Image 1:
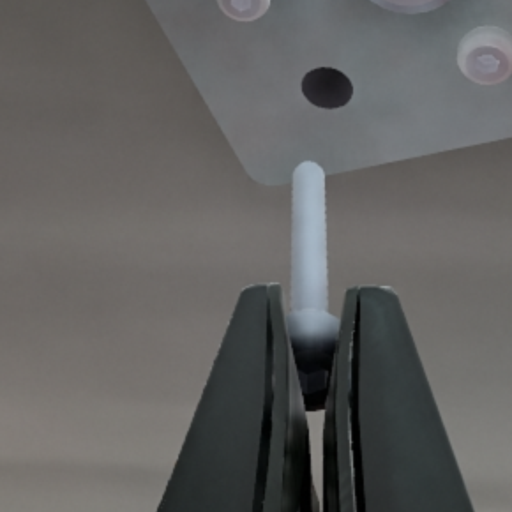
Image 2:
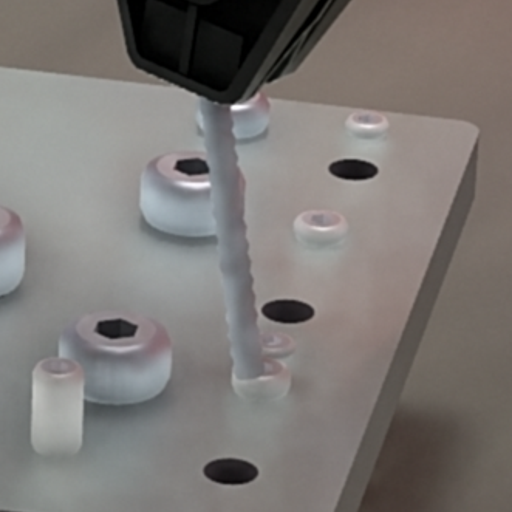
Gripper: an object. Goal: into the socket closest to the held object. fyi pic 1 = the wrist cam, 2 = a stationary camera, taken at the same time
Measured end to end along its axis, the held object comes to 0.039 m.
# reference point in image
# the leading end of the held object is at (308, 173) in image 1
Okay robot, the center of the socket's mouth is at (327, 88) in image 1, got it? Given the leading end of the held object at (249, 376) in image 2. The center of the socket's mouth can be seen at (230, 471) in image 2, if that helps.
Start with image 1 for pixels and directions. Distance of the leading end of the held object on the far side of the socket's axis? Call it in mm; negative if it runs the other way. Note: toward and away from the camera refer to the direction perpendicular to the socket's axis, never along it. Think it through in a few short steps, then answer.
Image 1: leading end at (308, 173), socket at (327, 88)
Image 2: leading end at (249, 376), socket at (230, 471)
Let g be the gap along the axis, d the offset away from image 1's camera, and s the offset to the right in image 1
s ≈ 0.0 mm
In image 1 it looks 9.3 mm out along the axis: 0.63 g + 0.77 d = 9.3
In image 2 it looks 10.1 mm out along the axis: 0.88 g - 0.32 d + 0.35 s = 10.1
Solving: g = 12.2 mm, d = 2.1 mm
=> 2.1
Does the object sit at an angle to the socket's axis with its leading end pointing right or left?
left
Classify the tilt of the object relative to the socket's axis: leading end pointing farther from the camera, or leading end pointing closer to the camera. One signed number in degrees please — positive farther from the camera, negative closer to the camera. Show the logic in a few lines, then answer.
If it were straight, the object would be seen about 43° from end-on
It's seen about 25° from end-on
Its back end leans 43 - 25 = 18° closer to the camera, so its leading end points farther from the camera
=> 18
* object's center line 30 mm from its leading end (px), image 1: (309, 318)
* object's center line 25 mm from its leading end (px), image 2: (220, 146)
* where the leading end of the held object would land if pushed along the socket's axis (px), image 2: (244, 478)
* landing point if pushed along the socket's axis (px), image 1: (324, 101)
